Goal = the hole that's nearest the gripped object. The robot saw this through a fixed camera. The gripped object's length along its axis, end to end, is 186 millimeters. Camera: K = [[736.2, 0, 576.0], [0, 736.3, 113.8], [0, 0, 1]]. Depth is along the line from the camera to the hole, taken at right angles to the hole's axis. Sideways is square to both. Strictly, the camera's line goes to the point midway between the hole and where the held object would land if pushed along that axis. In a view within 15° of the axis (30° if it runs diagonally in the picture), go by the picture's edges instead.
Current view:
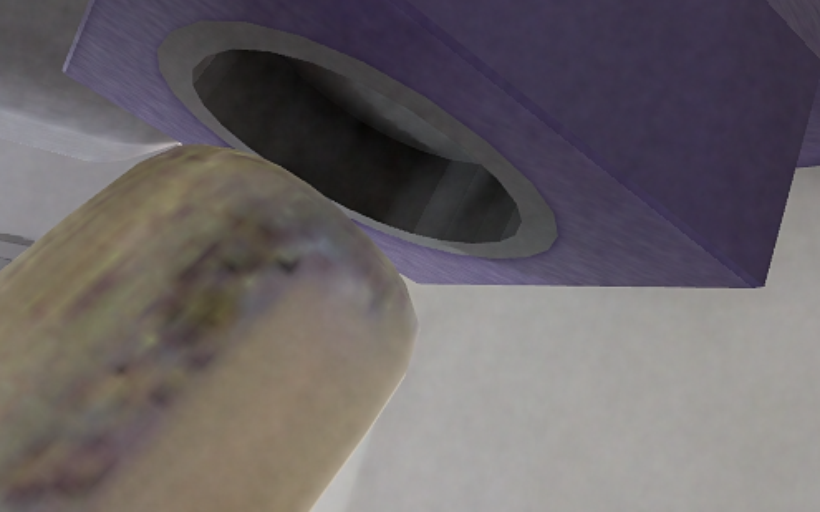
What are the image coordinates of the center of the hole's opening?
[355, 160]
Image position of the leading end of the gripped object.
[310, 230]
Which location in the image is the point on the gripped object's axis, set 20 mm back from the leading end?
[192, 357]
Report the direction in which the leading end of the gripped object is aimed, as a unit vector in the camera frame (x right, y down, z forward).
[0.49, -0.66, 0.57]
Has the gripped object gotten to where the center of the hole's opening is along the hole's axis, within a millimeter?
no
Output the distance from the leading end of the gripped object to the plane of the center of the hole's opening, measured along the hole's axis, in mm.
10.4
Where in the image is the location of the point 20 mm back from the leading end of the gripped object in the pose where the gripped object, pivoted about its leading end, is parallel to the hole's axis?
[222, 375]
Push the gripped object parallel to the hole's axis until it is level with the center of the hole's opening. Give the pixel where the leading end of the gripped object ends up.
[350, 164]
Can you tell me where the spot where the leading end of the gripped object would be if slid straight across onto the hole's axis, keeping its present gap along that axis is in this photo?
[315, 227]
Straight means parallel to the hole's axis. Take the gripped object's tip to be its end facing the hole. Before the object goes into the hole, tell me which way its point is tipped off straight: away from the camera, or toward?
Away
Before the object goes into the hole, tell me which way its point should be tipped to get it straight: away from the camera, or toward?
Toward
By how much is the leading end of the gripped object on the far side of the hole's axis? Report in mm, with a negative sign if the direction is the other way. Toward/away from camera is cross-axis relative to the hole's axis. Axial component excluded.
2.6
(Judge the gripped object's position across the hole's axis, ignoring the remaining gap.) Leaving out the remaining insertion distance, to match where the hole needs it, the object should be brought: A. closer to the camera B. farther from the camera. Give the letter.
A
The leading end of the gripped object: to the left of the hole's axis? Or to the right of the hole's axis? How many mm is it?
0.3 mm left
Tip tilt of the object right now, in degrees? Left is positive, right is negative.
-11.6°
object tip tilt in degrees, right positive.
11.6
